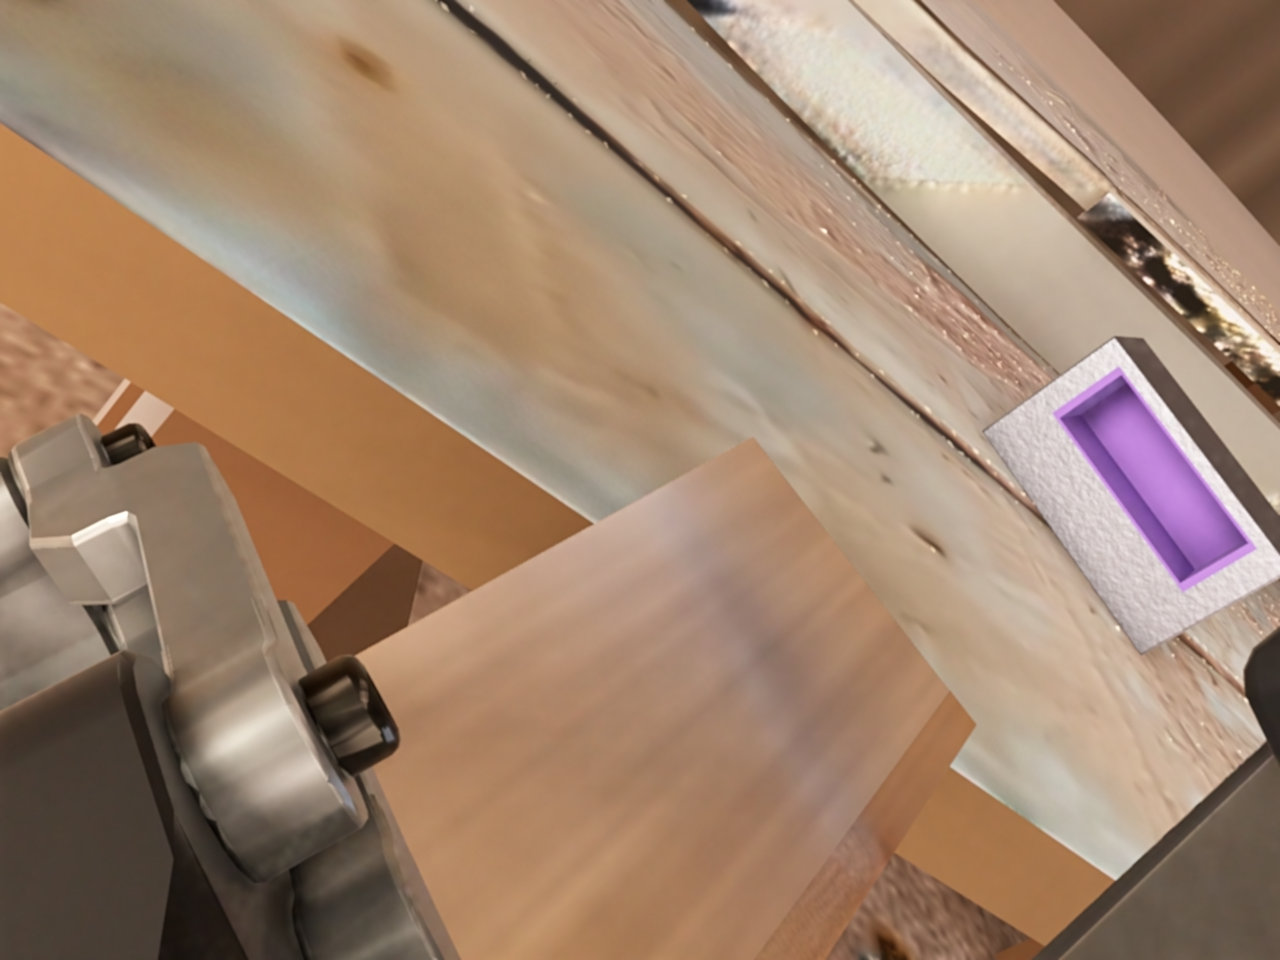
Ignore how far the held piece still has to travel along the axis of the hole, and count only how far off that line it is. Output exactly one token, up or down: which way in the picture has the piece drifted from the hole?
down

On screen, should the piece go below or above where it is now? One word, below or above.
above

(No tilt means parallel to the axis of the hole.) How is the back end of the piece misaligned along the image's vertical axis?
Tilted down

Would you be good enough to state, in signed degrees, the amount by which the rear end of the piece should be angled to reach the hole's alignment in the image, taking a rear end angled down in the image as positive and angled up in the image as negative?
-11°

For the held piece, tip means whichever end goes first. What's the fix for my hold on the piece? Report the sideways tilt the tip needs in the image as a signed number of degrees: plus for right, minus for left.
2°

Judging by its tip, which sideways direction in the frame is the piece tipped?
Left

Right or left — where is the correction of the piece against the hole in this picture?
Right

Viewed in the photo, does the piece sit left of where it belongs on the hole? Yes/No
Yes
